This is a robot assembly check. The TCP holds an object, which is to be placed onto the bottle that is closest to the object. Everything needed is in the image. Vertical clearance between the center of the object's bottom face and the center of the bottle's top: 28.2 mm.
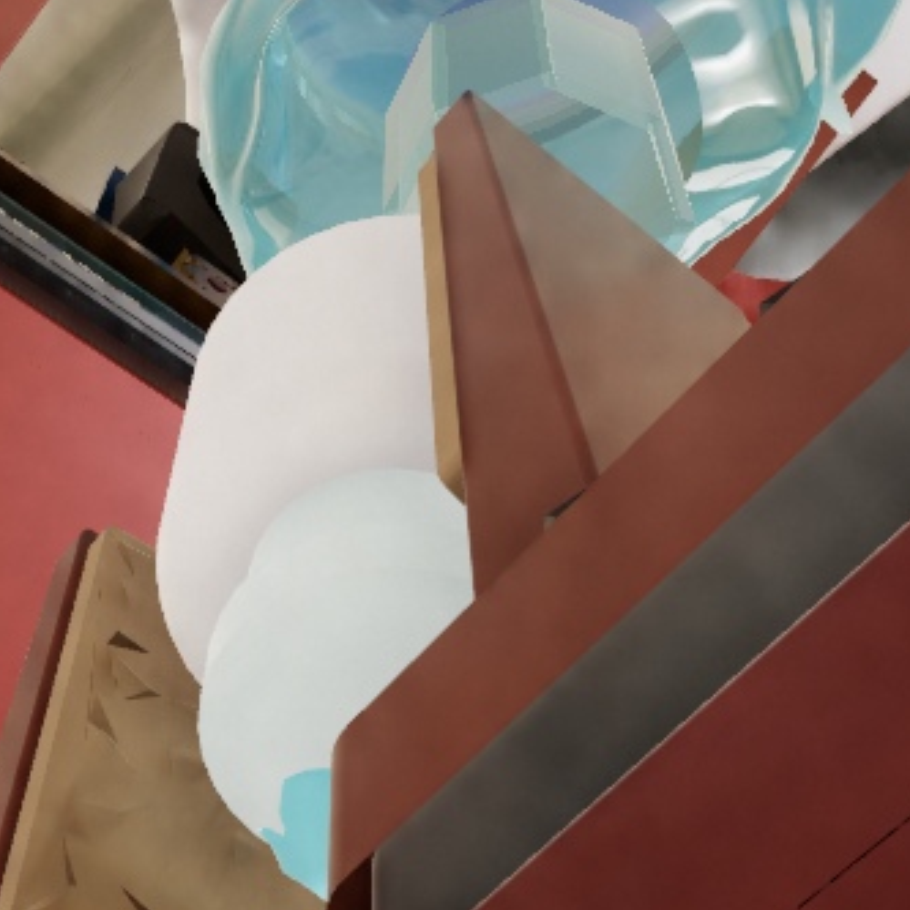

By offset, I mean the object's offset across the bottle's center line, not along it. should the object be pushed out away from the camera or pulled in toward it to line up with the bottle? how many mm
pulled in toward the camera, 1 mm
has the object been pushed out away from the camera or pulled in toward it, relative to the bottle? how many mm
pushed out away from the camera, 1 mm
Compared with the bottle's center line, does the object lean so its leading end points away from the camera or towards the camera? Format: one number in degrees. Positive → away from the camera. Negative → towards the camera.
5.6
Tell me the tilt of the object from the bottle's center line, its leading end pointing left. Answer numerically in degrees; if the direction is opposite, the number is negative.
0.6
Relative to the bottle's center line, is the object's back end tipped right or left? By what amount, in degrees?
Right, 0.6°
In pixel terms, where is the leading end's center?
[411, 423]
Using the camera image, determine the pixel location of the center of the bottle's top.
[539, 218]
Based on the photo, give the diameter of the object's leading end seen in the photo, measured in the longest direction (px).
444 px
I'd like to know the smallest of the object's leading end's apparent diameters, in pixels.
393 px
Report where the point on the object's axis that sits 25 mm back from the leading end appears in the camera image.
[411, 624]
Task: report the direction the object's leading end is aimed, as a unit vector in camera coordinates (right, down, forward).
[0.01, -0.47, 0.88]
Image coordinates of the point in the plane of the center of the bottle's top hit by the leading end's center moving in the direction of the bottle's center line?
[412, 237]
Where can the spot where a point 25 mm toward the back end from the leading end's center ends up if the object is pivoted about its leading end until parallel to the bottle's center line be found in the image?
[410, 658]
